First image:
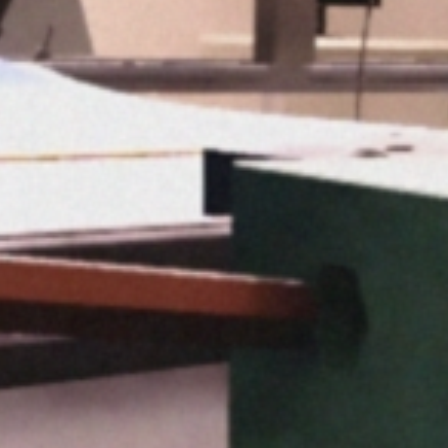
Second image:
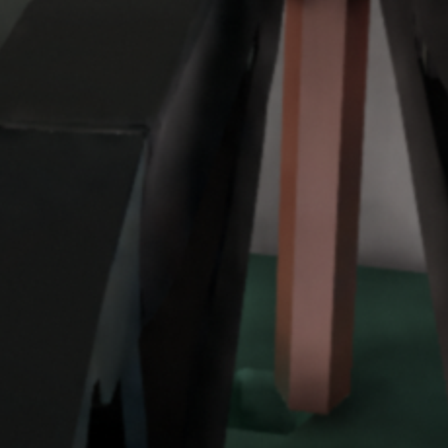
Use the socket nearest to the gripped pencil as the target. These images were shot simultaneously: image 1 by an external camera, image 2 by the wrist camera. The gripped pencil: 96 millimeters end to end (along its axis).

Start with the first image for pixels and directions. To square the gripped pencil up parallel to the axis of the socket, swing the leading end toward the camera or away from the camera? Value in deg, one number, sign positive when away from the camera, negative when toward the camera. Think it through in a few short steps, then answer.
If it were straight, the gripped pencil would be seen about 59° from end-on
It's seen about 58° from end-on
Its rear end leans 59 - 58 = 1° toward the camera, so its leading end points away from the camera
So: -1
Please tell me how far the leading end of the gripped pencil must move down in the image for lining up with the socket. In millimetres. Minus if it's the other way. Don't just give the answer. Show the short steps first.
Leading end at [300, 315], socket at [337, 317]
Gap along the axis ≈ 1.4 mm
Pushed straight in, it lands at [313, 314]
Its miss has a component of 5.0 px up in the image
Scale that way ≈ 10.93 px/mm
Offset = 5.0 / 10.93 = 0.5 mm
So: 0.5
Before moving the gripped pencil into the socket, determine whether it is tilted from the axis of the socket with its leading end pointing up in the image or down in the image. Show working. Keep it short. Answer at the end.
Leading end at [300, 315]
20 mm back along its center line: [102, 300]
If it were straight, that would be at [100, 331]
The difference has a component of 30.0 px up in the image
At about 11.68 px/mm, that's 30.0 / 11.68 = 2.6 mm
Its rear end leans asin(2.6 / 20) = 7° that way, so its leading end points down in the image
So: down
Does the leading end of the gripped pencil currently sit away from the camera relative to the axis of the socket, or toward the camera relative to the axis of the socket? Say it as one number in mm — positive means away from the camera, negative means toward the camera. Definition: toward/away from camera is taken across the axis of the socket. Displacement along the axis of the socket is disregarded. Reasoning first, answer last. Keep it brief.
The first image: leading end at [300, 315], socket at [337, 317]
The second image: leading end at [311, 391], socket at [264, 400]
Let g be the gap along the axis, d the offset away from the first image's camera, and s the offset downward in the first image
s ≈ -0.5 mm
In the first image it looks 3.5 mm out along the axis: 0.85 g + 0.53 d = 3.5
In the second image it looks 4.3 mm across the axis (right is positive): 1.0 d - 0.07 s = 4.3
Solving: g = 1.5 mm, d = 4.3 mm
So: 4.3
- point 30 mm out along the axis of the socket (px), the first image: [26, 342]
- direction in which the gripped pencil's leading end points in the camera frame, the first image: [0.79, 0.09, 0.60]
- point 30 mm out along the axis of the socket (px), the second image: [277, 107]
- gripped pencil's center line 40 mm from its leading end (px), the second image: [329, 19]
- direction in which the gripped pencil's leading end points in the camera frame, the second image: [-0.01, 0.89, 0.45]
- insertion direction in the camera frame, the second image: [-0.03, 0.94, 0.33]
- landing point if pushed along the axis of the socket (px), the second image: [311, 404]
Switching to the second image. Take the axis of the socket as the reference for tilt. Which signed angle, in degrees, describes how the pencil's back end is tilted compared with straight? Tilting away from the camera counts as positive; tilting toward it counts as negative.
-7°
